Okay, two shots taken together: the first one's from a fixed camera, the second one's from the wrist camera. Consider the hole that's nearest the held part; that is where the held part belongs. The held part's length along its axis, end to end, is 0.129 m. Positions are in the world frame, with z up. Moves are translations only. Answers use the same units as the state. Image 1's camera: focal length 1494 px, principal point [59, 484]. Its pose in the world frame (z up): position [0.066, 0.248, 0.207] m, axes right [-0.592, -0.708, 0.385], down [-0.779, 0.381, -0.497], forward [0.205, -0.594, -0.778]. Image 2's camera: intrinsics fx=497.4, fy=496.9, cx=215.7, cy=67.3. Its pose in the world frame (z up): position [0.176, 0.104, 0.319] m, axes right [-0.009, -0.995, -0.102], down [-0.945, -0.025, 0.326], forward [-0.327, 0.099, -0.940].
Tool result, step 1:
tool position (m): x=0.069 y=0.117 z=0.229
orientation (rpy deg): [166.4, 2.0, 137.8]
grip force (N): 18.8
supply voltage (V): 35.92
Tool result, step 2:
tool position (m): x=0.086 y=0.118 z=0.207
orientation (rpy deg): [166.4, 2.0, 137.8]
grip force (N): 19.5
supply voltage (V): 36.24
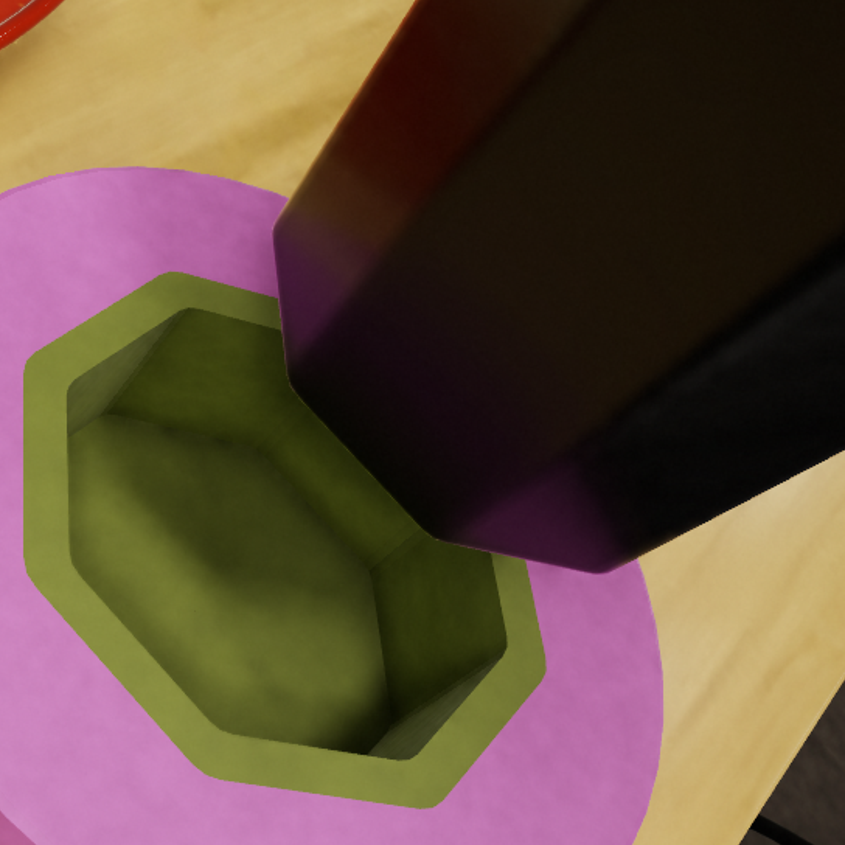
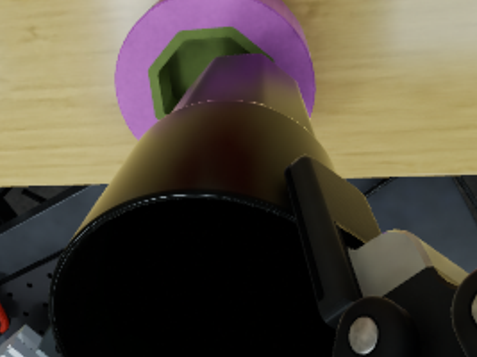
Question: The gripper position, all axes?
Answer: x=0.086 y=0.118 z=0.207

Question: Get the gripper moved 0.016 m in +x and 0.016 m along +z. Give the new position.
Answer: x=0.102 y=0.118 z=0.223
